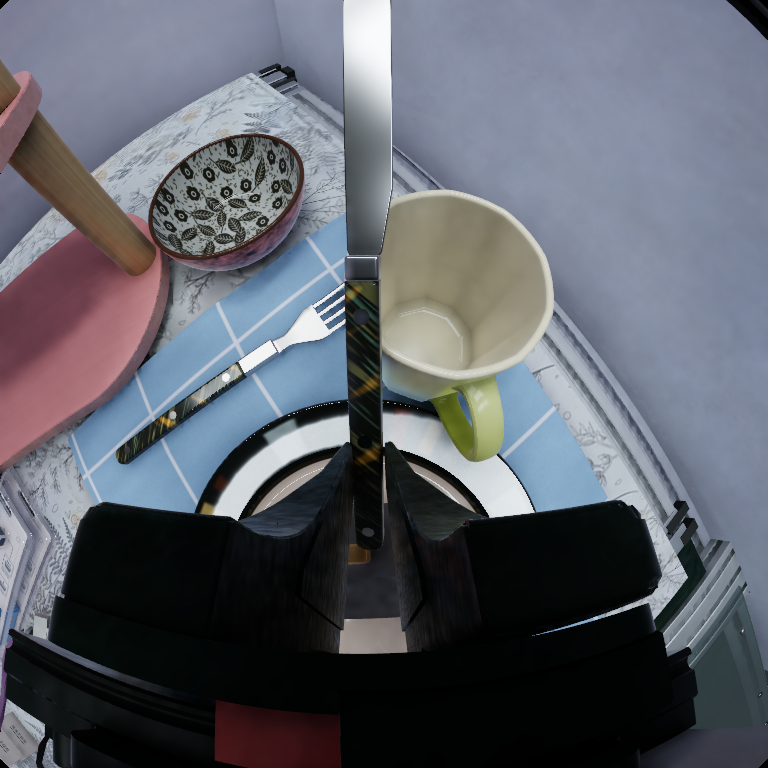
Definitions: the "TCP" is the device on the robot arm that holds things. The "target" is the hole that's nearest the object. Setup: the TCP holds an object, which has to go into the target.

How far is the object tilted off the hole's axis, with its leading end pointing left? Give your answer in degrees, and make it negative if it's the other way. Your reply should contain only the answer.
-1
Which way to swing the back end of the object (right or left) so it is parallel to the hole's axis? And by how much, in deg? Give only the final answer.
1 degree right
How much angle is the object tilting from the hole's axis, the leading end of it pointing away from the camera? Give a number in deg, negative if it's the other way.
1
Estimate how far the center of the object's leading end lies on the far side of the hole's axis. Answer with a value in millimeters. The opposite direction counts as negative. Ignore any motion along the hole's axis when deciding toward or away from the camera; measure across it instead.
2
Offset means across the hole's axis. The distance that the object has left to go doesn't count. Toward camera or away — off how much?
2 mm away from the camera.
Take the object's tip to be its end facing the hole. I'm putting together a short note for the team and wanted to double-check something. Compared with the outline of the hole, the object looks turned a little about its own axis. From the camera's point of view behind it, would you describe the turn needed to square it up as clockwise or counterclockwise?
Counterclockwise
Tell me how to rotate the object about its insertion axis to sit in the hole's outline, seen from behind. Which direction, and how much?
Counterclockwise, 10 degrees
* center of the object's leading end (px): (370, 545)
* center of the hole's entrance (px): (351, 554)
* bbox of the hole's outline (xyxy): [335, 545, 367, 562]
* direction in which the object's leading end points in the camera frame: [0.00, 0.93, 0.37]
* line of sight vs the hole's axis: 43 degrees
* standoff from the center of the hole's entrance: 4 mm
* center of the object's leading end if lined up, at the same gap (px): (350, 548)
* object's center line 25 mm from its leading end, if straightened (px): (369, 504)
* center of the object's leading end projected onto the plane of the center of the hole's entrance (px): (370, 550)
